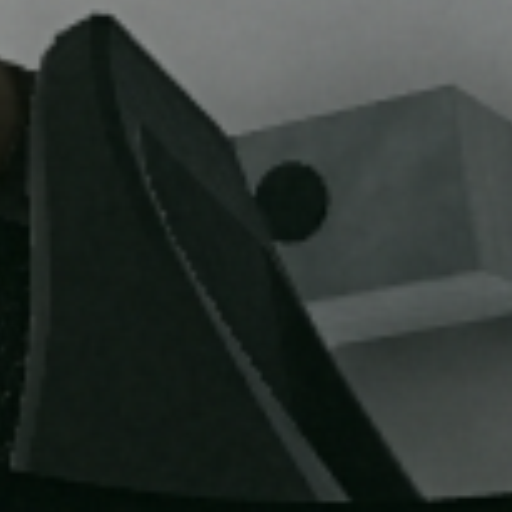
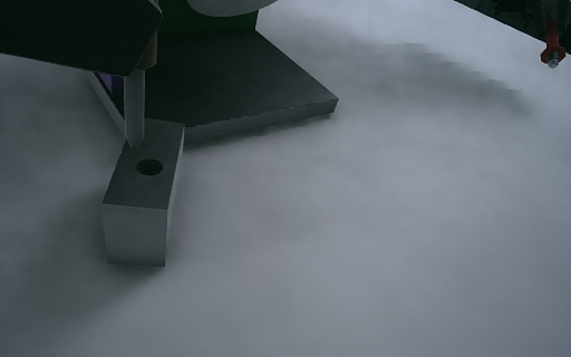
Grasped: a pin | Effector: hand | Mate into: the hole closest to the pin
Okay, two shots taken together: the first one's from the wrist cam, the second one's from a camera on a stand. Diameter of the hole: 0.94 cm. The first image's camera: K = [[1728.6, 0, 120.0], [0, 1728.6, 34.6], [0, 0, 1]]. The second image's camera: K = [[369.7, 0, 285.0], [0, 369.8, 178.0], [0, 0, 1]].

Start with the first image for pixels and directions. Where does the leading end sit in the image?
(267, 237)

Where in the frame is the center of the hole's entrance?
(290, 202)

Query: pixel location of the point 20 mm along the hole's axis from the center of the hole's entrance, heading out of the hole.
(213, 173)

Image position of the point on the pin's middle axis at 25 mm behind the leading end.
(161, 198)

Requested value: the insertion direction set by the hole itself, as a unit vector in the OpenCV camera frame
[0.48, 0.23, 0.84]

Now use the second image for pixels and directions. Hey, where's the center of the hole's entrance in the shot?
(149, 167)

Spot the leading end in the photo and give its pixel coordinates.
(134, 148)

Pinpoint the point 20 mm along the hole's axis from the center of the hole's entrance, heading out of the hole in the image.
(150, 123)

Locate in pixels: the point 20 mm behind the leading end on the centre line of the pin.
(134, 101)

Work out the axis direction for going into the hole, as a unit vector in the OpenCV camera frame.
[-0.24, 0.72, 0.65]

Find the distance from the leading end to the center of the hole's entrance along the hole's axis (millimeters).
7.8

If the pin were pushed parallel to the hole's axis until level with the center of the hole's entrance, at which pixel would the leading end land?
(135, 165)

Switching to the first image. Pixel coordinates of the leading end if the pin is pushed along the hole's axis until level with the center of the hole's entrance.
(296, 247)

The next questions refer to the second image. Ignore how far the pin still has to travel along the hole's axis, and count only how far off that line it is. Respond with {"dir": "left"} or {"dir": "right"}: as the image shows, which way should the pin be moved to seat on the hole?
{"dir": "right"}

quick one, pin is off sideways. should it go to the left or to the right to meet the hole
to the right

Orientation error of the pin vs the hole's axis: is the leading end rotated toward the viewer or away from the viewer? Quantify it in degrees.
0.6° away

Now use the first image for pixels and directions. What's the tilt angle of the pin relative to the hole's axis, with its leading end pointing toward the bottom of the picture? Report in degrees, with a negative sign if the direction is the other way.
1.0

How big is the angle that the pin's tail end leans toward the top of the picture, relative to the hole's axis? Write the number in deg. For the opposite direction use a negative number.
1.0

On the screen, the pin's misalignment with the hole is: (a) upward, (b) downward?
(b) downward

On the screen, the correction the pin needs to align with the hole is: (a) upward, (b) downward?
(a) upward
